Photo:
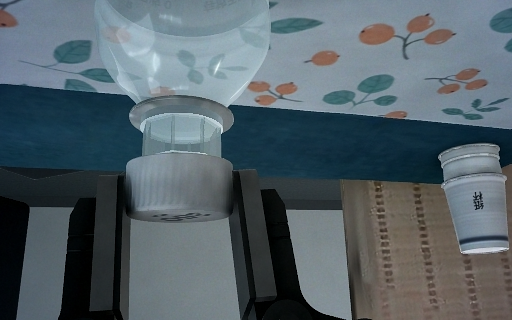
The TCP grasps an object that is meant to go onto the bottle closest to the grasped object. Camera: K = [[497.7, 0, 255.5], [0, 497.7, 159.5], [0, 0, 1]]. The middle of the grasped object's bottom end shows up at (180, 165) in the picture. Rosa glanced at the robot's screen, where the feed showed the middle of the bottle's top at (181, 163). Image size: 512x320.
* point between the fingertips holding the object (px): (180, 207)
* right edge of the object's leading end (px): (232, 166)
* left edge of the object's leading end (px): (126, 165)
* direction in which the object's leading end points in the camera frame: [-0.03, -0.97, 0.24]
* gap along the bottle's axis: 4 mm
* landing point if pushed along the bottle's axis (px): (180, 152)
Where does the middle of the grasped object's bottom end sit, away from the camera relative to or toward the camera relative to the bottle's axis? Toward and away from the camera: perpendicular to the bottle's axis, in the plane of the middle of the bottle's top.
toward
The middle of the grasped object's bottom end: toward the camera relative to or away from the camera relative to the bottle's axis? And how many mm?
toward, 10 mm
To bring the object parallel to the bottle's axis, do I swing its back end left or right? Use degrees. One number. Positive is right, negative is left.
-1
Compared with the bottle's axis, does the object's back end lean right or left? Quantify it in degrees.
right, 1°
